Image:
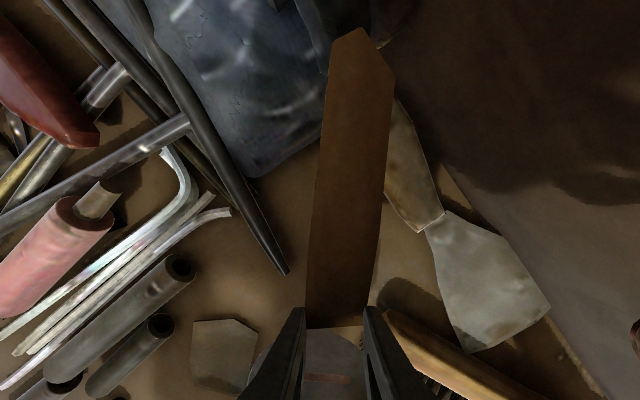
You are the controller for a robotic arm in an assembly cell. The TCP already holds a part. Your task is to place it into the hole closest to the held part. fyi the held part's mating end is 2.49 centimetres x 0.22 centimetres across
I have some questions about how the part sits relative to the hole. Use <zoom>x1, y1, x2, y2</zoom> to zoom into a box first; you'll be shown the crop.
<zoom>140, 70, 470, 400</zoom>
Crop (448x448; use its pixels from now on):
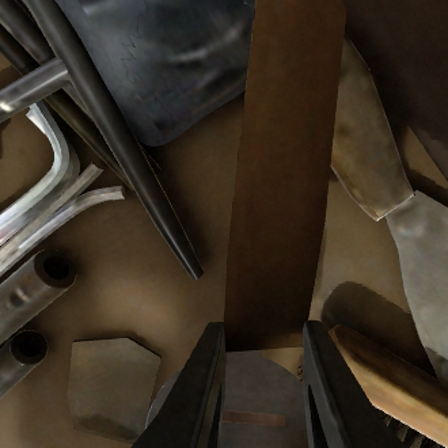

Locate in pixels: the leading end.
(262, 349)

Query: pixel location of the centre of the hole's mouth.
(236, 417)

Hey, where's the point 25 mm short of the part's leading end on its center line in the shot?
(269, 290)

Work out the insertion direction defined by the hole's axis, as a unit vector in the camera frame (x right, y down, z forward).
[-0.06, 0.97, 0.22]

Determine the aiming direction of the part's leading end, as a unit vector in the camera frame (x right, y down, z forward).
[-0.04, 0.88, 0.47]

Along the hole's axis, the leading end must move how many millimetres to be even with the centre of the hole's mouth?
24.5 mm

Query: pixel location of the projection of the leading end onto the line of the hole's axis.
(240, 351)

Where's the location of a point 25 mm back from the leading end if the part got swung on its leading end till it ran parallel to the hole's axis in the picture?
(269, 274)

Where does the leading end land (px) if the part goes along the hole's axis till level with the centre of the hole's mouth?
(257, 414)

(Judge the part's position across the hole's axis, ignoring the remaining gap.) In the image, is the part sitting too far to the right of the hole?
Yes

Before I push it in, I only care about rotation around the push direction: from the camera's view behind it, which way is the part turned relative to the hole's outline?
Counterclockwise

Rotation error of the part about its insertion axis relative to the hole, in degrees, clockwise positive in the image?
-6

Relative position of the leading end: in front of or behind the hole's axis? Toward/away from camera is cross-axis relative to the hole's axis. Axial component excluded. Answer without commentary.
behind

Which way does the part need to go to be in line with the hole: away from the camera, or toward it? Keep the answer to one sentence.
It needs to go toward the camera.

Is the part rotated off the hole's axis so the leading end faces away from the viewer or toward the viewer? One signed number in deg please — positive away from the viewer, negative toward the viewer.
15

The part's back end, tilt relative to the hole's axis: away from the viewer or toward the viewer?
toward

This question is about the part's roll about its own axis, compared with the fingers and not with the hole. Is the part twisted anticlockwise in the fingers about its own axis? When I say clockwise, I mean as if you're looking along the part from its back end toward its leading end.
yes
